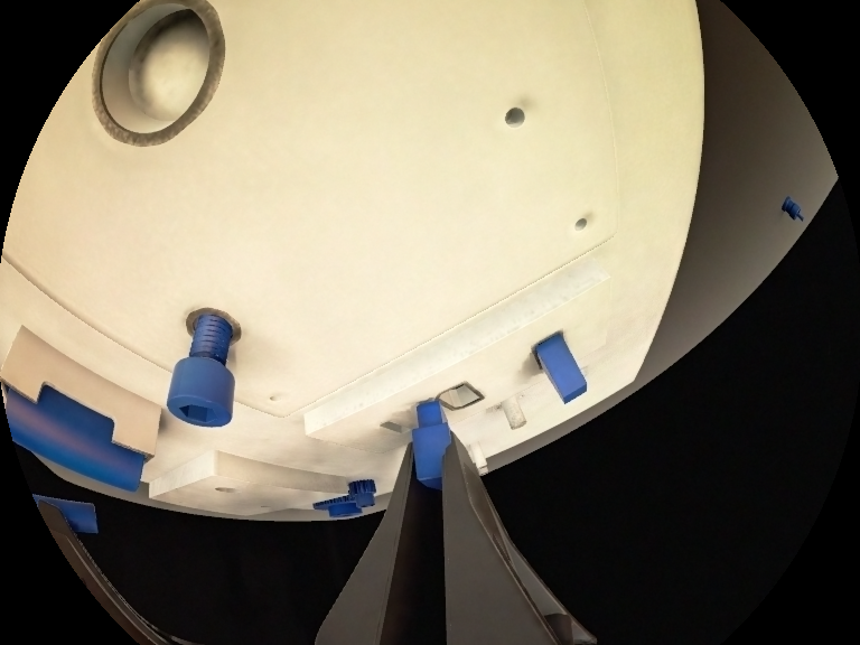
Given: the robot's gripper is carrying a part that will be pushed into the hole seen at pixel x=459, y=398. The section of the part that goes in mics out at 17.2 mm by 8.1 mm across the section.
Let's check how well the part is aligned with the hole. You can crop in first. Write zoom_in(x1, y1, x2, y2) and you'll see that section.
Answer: zoom_in(320, 320, 520, 520)
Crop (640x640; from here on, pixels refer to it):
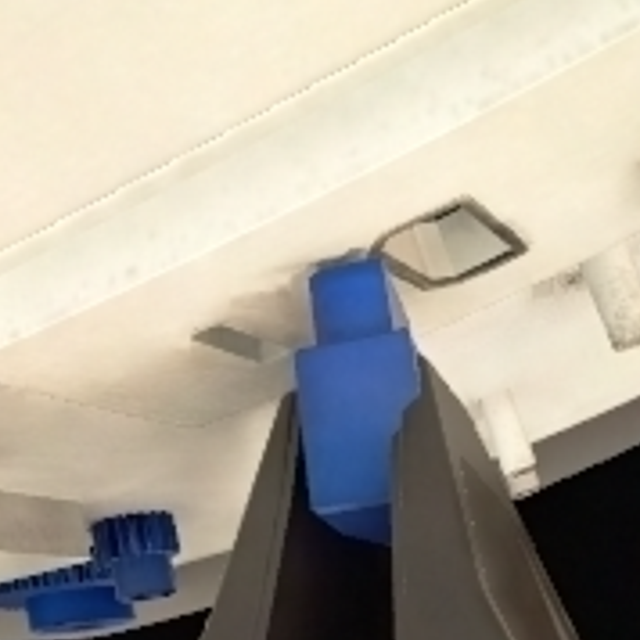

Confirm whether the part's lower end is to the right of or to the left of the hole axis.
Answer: left

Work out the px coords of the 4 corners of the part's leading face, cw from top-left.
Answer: (304, 272), (381, 256), (409, 320), (342, 334)

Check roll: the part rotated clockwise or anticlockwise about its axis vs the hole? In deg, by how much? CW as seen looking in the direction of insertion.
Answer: 16 degrees clockwise

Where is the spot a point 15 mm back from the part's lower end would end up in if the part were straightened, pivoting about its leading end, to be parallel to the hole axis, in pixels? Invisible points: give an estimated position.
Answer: (398, 424)

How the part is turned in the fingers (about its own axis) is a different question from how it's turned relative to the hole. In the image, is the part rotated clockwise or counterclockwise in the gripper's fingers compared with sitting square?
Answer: clockwise

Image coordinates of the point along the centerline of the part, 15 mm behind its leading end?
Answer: (379, 424)

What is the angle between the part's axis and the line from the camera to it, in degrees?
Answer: 64

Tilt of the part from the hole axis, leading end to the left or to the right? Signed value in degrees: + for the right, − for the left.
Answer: 7

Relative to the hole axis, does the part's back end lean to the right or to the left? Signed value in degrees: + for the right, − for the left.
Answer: -7

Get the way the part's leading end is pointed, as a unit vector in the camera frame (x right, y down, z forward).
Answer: [-0.13, -0.72, 0.69]

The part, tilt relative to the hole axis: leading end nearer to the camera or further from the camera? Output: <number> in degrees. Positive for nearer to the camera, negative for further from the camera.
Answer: -6

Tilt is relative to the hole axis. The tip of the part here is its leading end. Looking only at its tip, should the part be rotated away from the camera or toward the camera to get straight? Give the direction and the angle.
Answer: Toward the camera, 6°

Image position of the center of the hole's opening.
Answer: (448, 250)

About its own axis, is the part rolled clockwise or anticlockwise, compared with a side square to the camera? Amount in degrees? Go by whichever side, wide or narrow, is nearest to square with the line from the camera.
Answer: 9 degrees anticlockwise

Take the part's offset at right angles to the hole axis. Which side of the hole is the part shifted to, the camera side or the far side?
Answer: The camera side, 1.9 mm.

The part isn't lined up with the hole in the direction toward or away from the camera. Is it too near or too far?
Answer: Too near

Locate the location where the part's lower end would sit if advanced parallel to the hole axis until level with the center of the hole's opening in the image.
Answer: (353, 274)

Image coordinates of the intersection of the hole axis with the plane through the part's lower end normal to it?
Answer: (456, 274)

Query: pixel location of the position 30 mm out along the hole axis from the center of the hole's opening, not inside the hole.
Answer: (535, 498)
